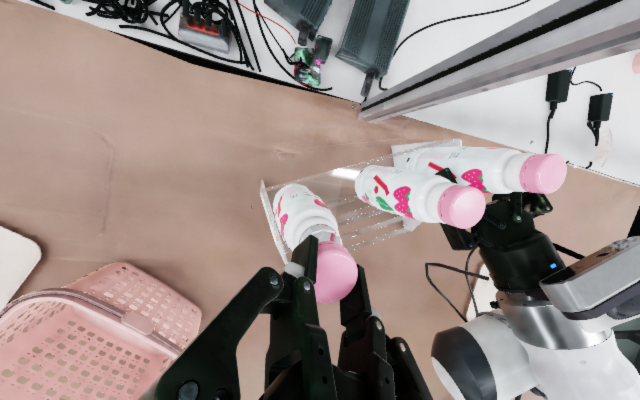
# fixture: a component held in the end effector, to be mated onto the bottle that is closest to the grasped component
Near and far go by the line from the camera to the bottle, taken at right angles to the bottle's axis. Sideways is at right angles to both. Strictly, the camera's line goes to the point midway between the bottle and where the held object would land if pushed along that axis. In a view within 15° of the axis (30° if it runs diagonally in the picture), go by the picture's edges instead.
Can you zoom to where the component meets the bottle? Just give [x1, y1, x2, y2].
[280, 210, 390, 320]
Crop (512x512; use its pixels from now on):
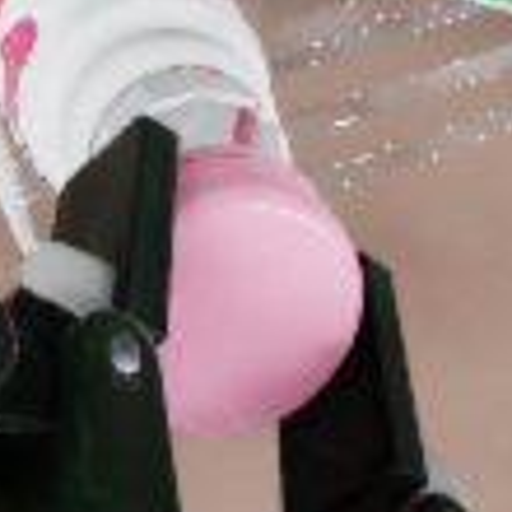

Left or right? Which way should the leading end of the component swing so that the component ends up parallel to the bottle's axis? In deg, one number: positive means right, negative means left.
-1

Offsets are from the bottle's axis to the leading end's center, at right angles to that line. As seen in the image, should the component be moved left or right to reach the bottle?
Right

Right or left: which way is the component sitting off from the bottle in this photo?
left

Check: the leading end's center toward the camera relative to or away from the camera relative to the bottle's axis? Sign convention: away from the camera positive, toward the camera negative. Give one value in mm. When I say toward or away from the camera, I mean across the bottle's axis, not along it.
3.4

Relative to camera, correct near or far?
Near

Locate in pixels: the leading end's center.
(208, 263)

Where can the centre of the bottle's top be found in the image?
(199, 184)

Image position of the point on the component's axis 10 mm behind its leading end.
(225, 297)

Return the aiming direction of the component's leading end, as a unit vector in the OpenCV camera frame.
[-0.23, -0.22, 0.95]

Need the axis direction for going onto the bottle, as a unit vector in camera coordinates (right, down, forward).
[-0.23, -0.18, 0.96]

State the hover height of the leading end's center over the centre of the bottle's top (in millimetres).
17.8

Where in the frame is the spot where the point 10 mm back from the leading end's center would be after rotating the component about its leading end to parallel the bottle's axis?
(226, 294)

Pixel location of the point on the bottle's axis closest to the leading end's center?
(227, 229)

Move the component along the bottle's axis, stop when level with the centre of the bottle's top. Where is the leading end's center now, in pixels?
(182, 215)

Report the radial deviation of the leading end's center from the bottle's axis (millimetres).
6.2
